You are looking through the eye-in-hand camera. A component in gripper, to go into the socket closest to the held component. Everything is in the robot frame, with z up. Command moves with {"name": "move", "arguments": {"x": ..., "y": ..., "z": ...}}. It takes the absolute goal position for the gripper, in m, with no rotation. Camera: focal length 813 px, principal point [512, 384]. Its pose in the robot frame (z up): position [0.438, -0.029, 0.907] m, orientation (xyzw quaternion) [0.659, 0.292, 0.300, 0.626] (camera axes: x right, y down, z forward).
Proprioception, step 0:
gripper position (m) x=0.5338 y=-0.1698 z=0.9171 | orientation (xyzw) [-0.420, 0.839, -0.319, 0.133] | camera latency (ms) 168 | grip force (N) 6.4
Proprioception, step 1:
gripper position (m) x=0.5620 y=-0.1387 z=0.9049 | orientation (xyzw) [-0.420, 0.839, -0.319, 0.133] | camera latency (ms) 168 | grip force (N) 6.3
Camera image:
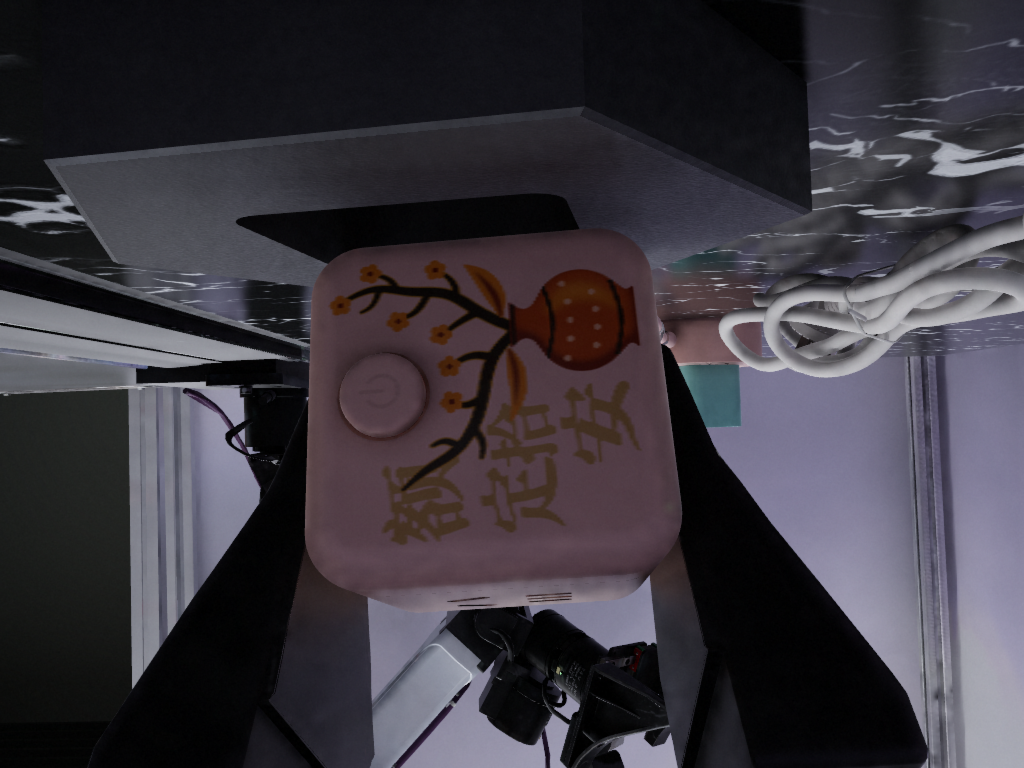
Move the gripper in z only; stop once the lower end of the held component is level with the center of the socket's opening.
{"name": "move", "arguments": {"x": 0.5620, "y": -0.1387, "z": 0.8928}}
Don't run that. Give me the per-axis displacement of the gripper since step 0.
x=0.0282 y=0.0311 z=-0.0122
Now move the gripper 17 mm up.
{"name": "move", "arguments": {"x": 0.5620, "y": -0.1387, "z": 0.9219}}
